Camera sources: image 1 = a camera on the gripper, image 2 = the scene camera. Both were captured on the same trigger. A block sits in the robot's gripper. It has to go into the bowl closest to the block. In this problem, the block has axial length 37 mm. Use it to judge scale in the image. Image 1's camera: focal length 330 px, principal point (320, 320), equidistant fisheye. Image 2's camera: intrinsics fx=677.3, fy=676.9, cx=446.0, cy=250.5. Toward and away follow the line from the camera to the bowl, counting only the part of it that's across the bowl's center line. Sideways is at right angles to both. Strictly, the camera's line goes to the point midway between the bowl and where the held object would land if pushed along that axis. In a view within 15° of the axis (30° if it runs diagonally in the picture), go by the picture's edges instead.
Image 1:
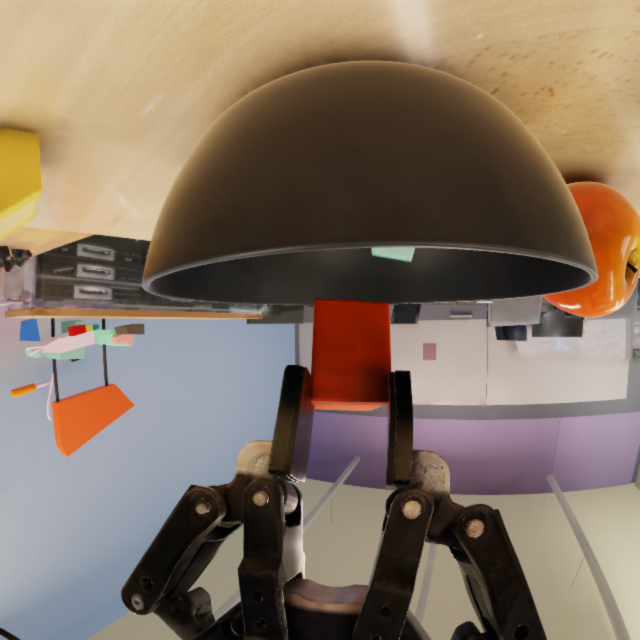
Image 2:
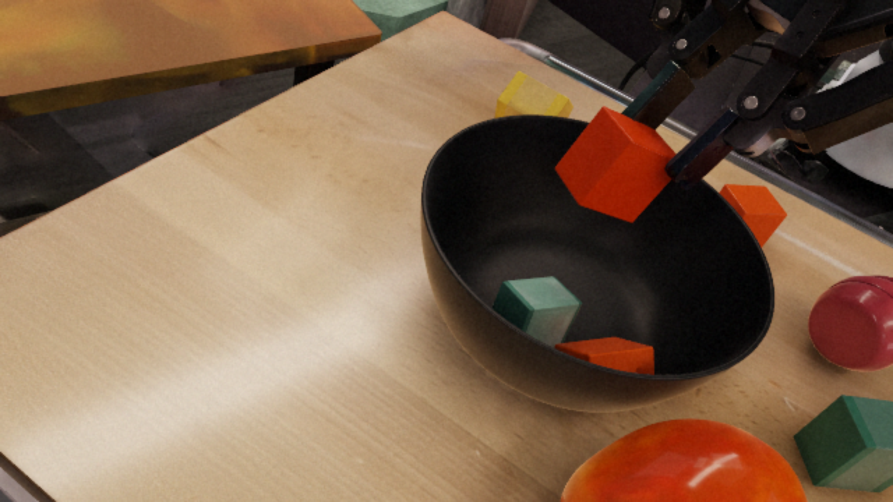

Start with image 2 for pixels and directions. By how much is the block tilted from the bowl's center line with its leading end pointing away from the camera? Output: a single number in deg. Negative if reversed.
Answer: -16

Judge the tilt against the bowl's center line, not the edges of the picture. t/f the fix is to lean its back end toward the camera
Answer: true

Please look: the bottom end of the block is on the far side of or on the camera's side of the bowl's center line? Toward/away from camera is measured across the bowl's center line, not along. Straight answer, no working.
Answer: far side

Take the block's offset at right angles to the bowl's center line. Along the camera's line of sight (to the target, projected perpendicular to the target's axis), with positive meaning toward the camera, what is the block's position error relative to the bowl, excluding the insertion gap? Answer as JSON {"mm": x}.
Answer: {"mm": -4.0}

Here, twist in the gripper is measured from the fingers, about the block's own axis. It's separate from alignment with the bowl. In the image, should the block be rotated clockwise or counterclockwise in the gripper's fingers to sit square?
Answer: counterclockwise

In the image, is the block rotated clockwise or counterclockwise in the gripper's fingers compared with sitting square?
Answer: clockwise

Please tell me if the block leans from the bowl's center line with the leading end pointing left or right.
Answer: left
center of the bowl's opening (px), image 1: (370, 293)
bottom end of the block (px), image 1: (347, 317)
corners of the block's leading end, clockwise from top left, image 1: (314, 297), (389, 301), (371, 332), (312, 329)
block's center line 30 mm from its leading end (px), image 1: (345, 389)
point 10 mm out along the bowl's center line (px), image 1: (370, 318)
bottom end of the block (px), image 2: (592, 196)
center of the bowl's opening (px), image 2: (600, 223)
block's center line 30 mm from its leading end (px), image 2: (634, 145)
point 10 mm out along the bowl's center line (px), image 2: (608, 208)
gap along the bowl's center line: 9.3 mm
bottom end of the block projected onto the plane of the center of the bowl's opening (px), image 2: (585, 210)
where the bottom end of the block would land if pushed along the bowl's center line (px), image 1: (346, 294)

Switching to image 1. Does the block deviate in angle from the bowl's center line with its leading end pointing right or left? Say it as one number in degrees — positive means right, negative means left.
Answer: 1
